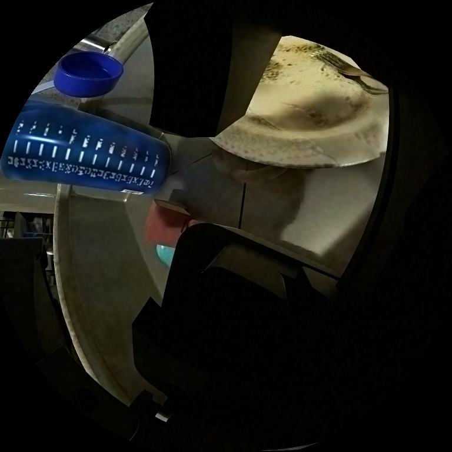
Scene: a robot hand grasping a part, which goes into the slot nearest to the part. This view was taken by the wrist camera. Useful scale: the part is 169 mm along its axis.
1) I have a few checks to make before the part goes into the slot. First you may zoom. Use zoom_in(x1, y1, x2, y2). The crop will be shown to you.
zoom_in(140, 180, 240, 280)
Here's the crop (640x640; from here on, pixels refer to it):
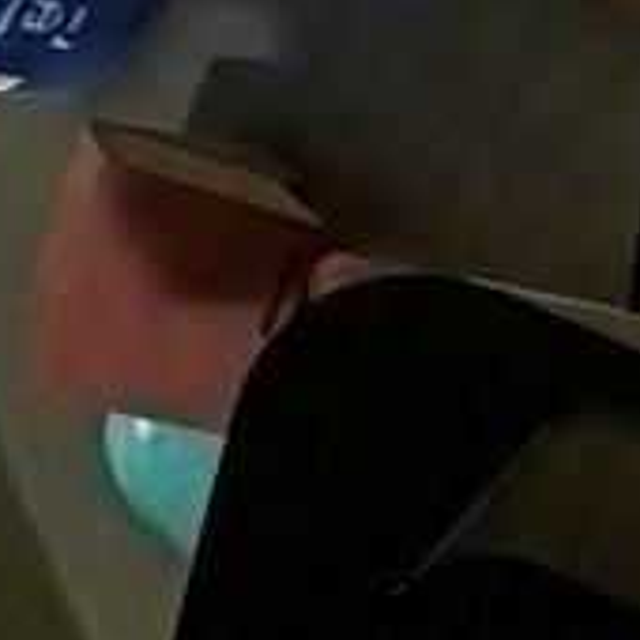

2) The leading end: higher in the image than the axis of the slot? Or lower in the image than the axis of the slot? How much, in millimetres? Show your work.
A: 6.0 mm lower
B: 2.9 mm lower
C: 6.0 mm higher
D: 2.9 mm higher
Leading end at (315, 273), slot at (278, 295)
Gap along the axis ≈ 8.1 mm
Pushed straight in, it lands at (301, 258)
Its miss has a component of 32.8 px up in the image
Scale that way ≈ 5.48 px/mm
Offset = 32.8 / 5.48 = 6.0 mm
Final answer: C

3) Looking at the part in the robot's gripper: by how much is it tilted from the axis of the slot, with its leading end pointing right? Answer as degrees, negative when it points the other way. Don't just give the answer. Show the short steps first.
Leading end at (315, 273)
10 mm back along its center line: (342, 299)
If it were straight, that would be at (334, 294)
The difference has a component of 7.9 px right
At about 6.19 px/mm, that's 7.9 / 6.19 = 1.3 mm
Its rear end leans asin(1.3 / 10) = 7° that way, so its leading end points left
Final answer: -7

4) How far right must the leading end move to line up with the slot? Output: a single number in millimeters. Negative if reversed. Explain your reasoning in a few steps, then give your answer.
Leading end at (315, 273), slot at (278, 295)
Gap along the axis ≈ 8.1 mm
Pushed straight in, it lands at (301, 258)
Its miss has a component of 26.0 px right
Scale that way ≈ 5.68 px/mm
Offset = 26.0 / 5.68 = 4.6 mm
Final answer: -4.6

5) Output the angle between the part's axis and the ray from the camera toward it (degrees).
36 deg

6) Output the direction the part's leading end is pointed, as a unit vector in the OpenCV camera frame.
[-0.60, -0.42, 0.68]

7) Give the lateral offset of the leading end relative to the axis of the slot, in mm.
7.5 mm
